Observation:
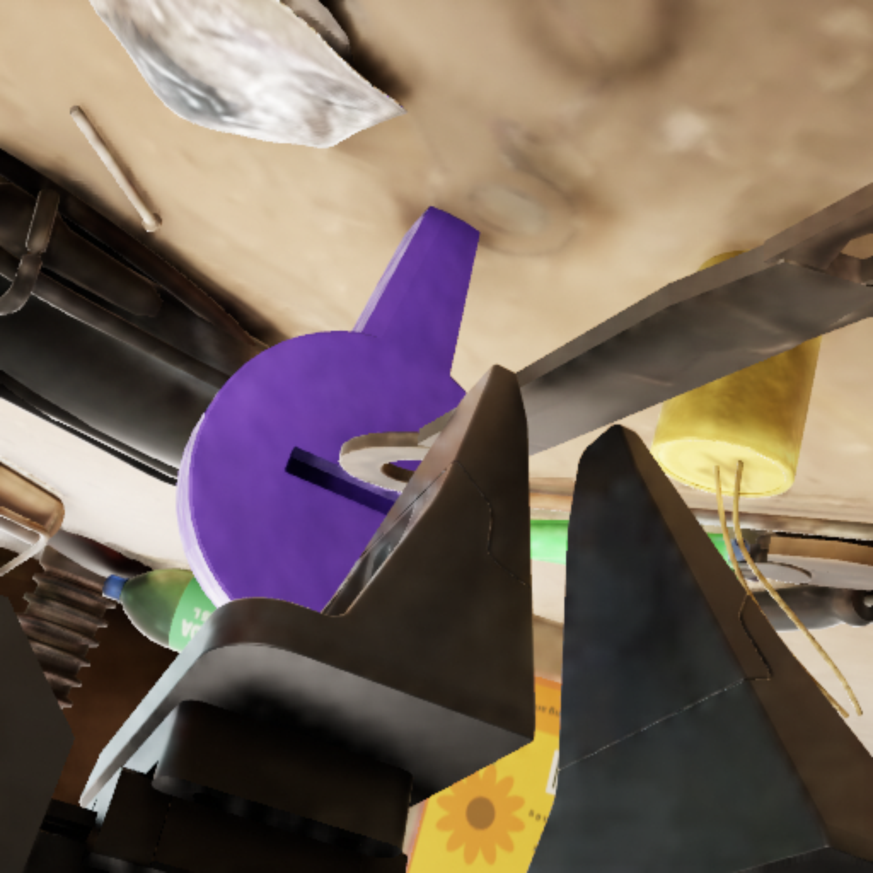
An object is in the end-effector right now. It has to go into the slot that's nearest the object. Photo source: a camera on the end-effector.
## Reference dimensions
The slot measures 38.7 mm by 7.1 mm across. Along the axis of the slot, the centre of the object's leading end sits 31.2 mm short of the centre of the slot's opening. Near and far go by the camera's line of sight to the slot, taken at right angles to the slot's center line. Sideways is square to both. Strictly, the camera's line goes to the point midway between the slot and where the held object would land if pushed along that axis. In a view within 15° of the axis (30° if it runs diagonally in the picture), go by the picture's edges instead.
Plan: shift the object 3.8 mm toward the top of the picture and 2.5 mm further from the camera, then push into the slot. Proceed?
Not yet. Twist the object 11° clockwise, as seen from its rear end. Then make that move, and guide it straight in.
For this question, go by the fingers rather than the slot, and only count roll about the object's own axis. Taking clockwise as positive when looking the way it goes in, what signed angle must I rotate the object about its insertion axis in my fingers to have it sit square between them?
11°
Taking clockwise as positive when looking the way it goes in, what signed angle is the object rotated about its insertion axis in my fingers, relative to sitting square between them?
-11°
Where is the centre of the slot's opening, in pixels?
(358, 488)
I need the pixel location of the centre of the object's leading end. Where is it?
(398, 485)
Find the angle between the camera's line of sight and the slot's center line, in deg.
20
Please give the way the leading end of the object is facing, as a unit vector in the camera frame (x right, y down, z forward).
[-0.41, 0.22, 0.89]
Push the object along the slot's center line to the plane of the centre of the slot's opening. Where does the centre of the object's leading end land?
(356, 505)
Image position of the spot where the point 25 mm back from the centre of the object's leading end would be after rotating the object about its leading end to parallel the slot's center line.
(441, 464)
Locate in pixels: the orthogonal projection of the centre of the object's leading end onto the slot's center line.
(400, 465)
